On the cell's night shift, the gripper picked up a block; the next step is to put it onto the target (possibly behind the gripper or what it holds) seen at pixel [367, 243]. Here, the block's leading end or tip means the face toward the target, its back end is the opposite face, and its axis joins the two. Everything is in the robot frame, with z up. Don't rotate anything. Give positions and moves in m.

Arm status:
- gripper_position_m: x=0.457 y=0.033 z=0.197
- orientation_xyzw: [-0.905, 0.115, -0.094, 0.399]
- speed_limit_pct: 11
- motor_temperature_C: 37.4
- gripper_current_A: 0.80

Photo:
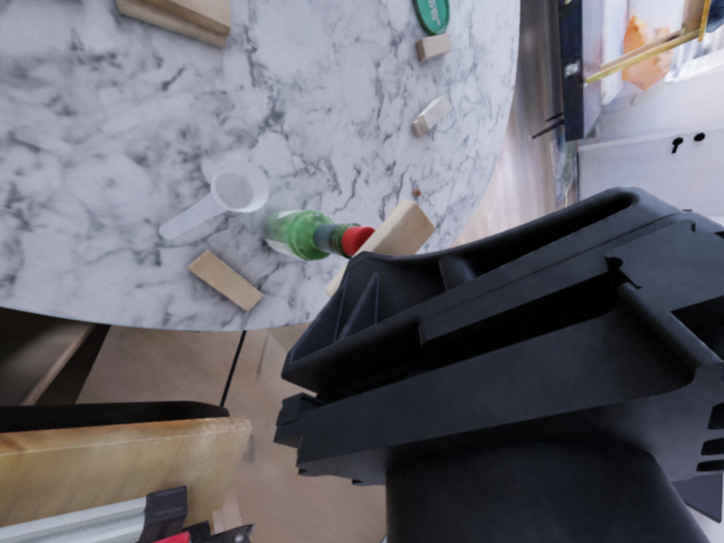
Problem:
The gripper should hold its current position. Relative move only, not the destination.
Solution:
x=0.000 y=0.000 z=0.000

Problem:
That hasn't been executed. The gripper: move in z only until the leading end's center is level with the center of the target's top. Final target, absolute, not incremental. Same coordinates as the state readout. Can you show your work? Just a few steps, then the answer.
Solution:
Now at x=0.457 y=0.033 z=0.197
Move by x=0.000 y=0.000 z=-0.012
x: 0.457 + 0.000 = 0.457
y: 0.033 + 0.000 = 0.033
z: 0.197 - 0.012 = 0.185
So: x=0.457 y=0.033 z=0.185
